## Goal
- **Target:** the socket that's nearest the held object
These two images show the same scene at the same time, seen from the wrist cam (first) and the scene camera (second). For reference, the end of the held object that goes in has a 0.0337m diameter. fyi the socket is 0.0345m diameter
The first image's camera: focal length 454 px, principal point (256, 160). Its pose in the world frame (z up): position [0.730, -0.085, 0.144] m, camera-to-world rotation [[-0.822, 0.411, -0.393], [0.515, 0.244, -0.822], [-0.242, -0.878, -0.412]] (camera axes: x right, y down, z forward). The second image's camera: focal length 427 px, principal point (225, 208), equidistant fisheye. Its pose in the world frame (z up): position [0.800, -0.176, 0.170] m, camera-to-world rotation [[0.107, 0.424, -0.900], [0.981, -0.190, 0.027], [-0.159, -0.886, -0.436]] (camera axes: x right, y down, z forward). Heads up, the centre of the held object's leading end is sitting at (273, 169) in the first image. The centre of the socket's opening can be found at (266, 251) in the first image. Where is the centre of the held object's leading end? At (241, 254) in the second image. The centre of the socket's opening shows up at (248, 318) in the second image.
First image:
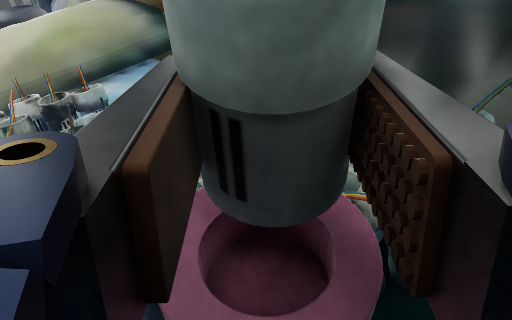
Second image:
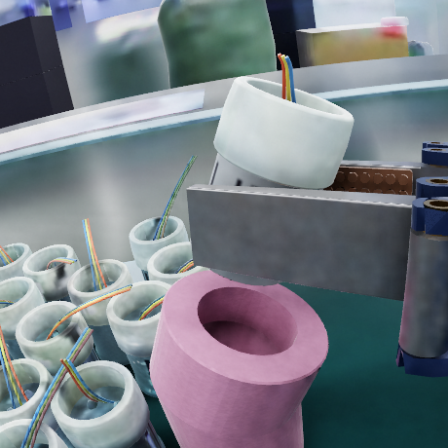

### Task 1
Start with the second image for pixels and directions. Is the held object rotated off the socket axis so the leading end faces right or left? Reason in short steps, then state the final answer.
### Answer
Leading end at (241, 254)
50 mm back along its center line: (293, 103)
If it were straight, that would be at (288, 101)
The difference has a component of 5.1 px right
At about 3.61 px/mm, that's 5.1 / 3.61 = 1.4 mm
Its back end leans asin(1.4 / 50) = 2° that way, so its leading end points left
Answer: left
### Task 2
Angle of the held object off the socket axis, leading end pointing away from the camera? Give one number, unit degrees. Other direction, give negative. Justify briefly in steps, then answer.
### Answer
If it were straight, the held object would be seen about 61° from end-on
It's seen about 60° from end-on
Its back end leans 61 - 60 = 1° closer to the camera, so its leading end points farther from the camera
Answer: 1
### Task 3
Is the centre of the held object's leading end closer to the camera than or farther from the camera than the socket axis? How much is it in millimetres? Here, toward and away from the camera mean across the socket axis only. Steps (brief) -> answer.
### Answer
The second image: leading end at (241, 254), socket at (248, 318)
The first image: leading end at (273, 169), socket at (266, 251)
Let g be the gap along the axis, d the offset away from the second image's camera, and s the offset to the right in the second image
s ≈ -8.8 mm
In the second image it looks 18.4 mm out along the axis: 0.8 g + 0.6 d + 0.02 s = 18.4
In the first image it looks 2.2 mm across the axis (right is positive): 0.96 d + 0.27 s = 2.2
Solving: g = 19.6 mm, d = 4.8 mm
Answer: farther, 4.8 mm
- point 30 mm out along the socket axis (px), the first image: (264, 169)
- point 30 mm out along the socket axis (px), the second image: (275, 241)
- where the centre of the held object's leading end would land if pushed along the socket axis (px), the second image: (226, 302)
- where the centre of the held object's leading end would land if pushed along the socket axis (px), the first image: (273, 219)
